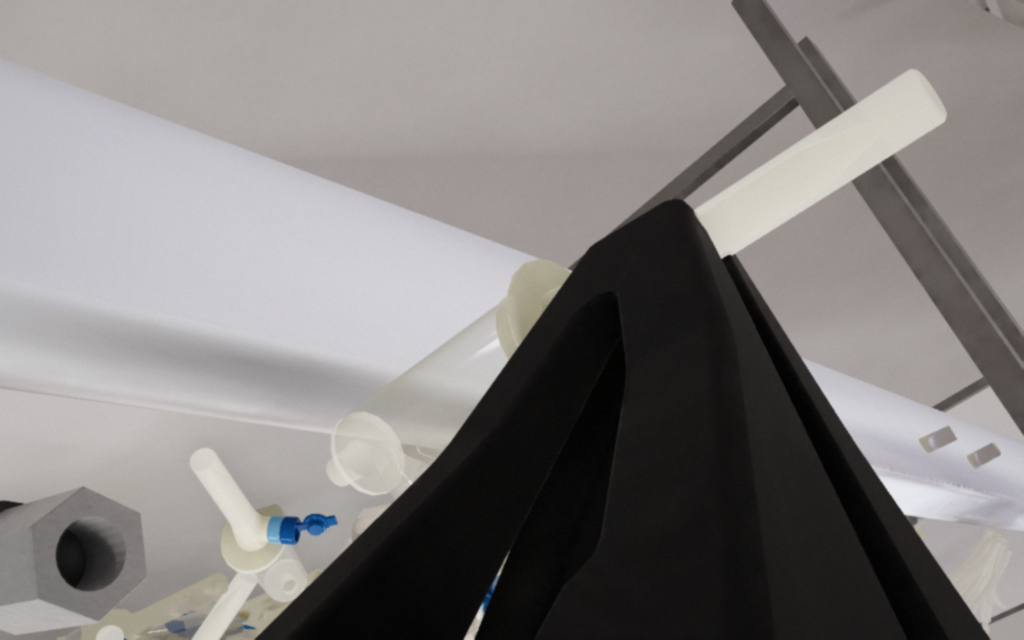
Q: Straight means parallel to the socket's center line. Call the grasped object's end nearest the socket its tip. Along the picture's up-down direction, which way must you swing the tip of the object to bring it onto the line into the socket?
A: Upward

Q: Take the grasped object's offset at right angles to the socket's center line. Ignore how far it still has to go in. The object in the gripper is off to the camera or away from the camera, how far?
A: To the camera, 4.2 mm.

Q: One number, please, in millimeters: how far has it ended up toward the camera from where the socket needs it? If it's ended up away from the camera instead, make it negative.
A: +4.2 mm

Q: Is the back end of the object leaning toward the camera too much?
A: Yes

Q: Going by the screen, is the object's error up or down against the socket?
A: The error is up on the screen.

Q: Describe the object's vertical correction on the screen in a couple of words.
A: Move it down

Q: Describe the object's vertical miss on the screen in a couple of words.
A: Too far up
